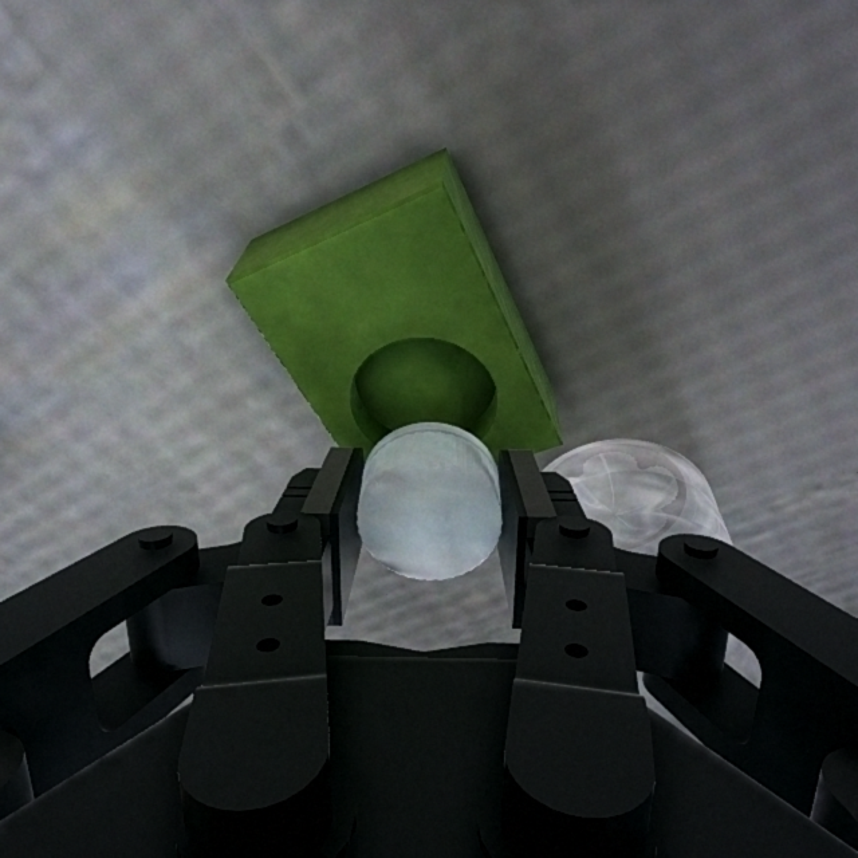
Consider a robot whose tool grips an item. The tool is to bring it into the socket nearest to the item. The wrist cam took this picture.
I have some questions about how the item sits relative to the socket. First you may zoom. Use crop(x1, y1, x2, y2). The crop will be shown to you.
crop(290, 280, 620, 610)
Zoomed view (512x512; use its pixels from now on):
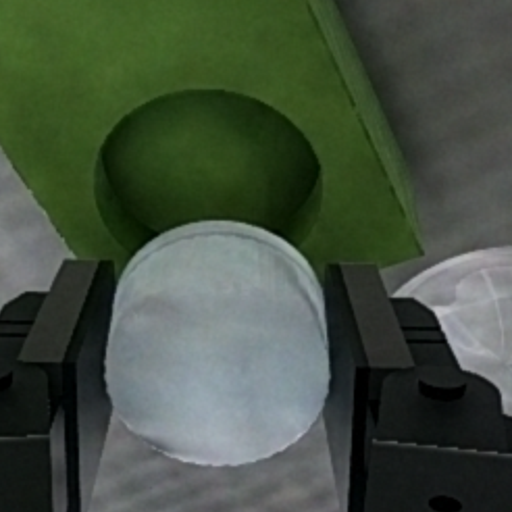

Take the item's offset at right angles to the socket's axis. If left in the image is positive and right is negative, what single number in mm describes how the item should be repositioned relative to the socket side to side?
+3.2 mm

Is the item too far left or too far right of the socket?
right

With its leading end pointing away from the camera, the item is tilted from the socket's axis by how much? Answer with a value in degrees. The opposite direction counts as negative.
8

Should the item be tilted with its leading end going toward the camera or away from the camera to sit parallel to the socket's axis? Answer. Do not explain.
toward

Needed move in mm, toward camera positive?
6.8 mm

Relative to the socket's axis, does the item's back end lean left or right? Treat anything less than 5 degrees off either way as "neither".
neither
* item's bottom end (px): (218, 314)
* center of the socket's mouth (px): (207, 191)
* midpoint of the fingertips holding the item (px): (218, 343)
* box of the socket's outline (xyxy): [93, 89, 322, 281]
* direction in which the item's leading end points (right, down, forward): [0.03, -0.48, 0.88]
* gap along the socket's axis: 21.0 mm
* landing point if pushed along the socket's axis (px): (224, 227)
